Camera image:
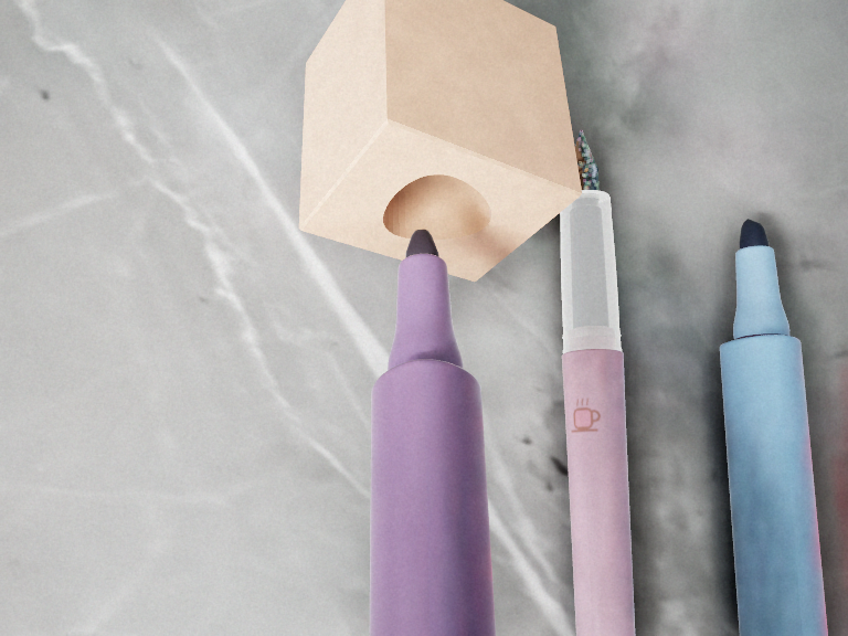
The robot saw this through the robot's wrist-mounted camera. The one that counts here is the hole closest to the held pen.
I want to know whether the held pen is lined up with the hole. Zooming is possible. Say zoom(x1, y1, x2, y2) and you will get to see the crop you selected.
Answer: zoom(270, 30, 750, 510)
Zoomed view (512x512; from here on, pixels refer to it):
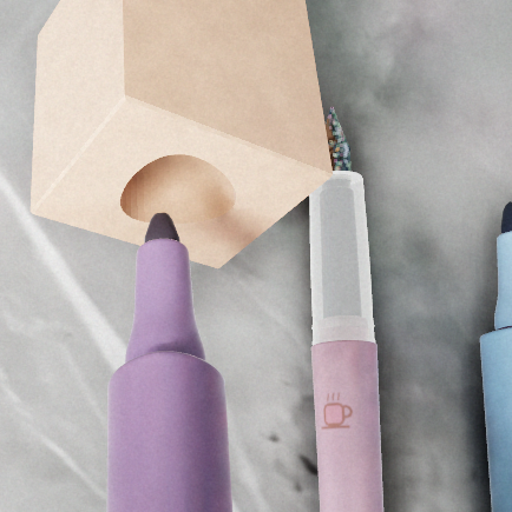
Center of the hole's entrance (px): (177, 193)
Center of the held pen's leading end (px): (161, 211)
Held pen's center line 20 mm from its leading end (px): (165, 334)
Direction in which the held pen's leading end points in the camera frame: [-0.02, -0.88, 0.48]
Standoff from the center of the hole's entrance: 5.7 mm
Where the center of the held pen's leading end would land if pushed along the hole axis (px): (160, 179)
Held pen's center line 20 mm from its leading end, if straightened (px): (167, 333)
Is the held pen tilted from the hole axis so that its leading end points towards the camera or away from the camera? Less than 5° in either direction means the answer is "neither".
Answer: neither
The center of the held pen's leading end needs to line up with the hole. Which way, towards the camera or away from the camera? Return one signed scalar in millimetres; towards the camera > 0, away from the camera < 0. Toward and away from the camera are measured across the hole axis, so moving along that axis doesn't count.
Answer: -3.8
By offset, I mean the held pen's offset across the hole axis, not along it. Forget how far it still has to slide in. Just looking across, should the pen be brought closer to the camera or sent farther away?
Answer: farther away
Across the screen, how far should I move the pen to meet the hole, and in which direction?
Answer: 2.5 mm to the right
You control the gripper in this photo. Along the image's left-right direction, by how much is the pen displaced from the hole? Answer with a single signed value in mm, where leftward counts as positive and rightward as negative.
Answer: +2.5 mm
